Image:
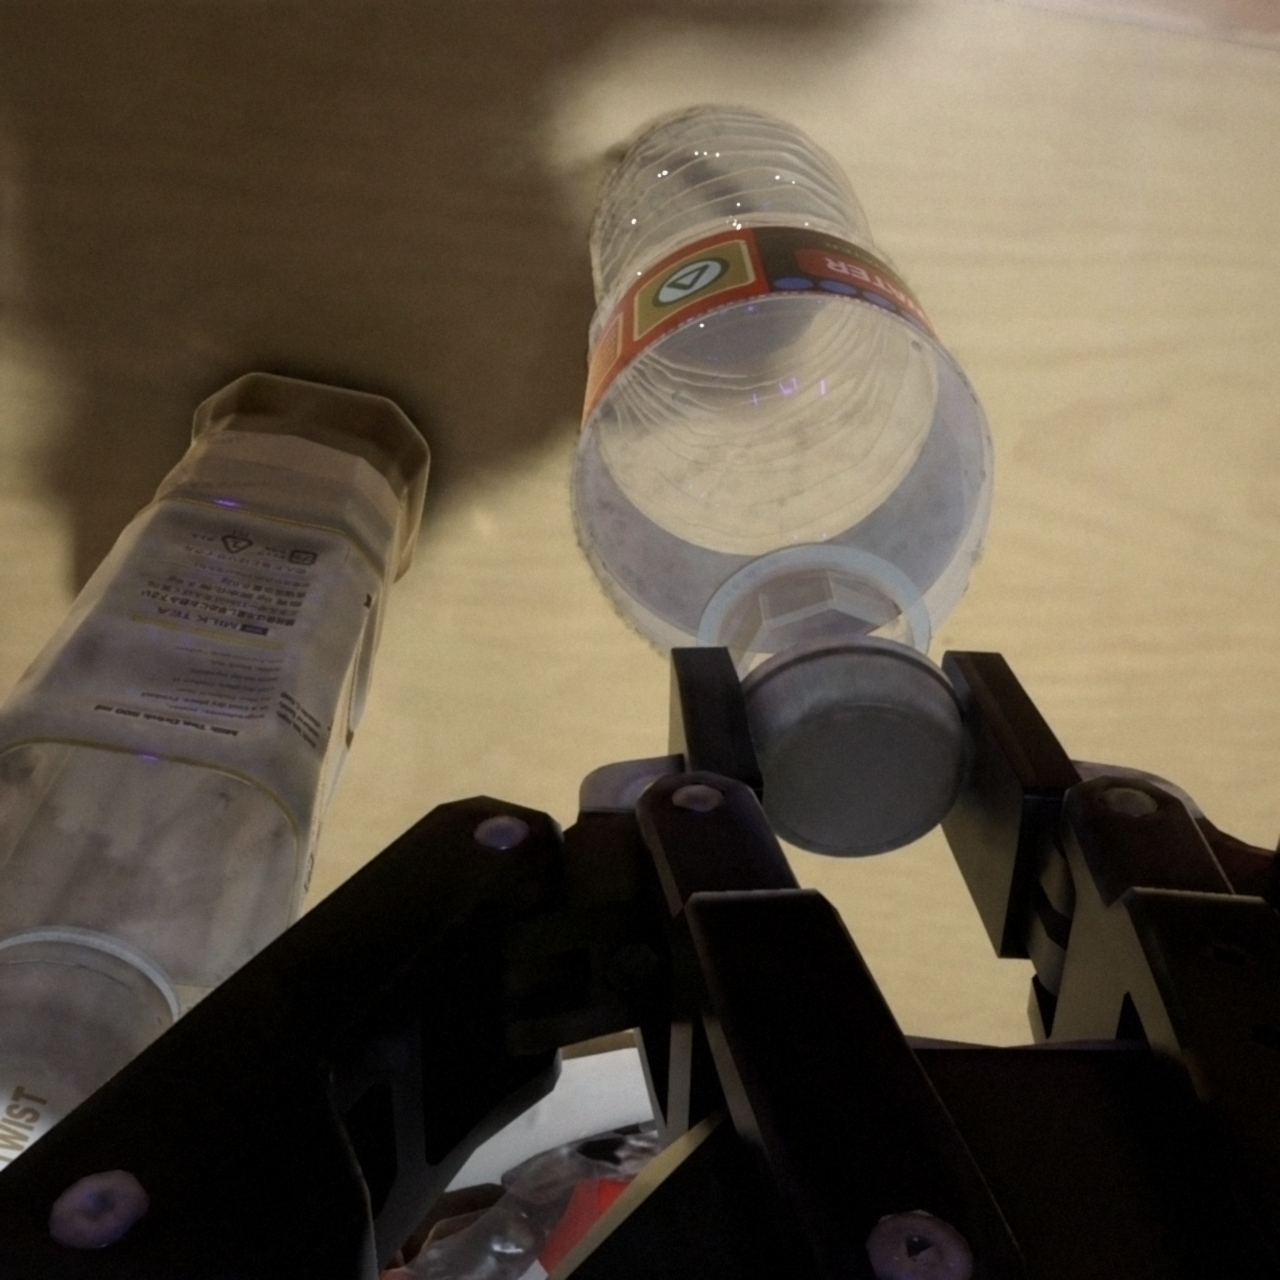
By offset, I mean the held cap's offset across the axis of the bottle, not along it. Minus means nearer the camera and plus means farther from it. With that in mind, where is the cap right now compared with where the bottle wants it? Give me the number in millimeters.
+2 mm

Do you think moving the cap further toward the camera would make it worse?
No

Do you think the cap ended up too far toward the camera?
No

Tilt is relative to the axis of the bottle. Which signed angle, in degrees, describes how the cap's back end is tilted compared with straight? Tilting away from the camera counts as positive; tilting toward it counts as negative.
-1.5°

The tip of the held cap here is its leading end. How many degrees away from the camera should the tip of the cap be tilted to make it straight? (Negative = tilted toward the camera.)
-1.5°

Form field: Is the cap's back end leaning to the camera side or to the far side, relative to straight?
The back end leans 1.5° to the camera side.
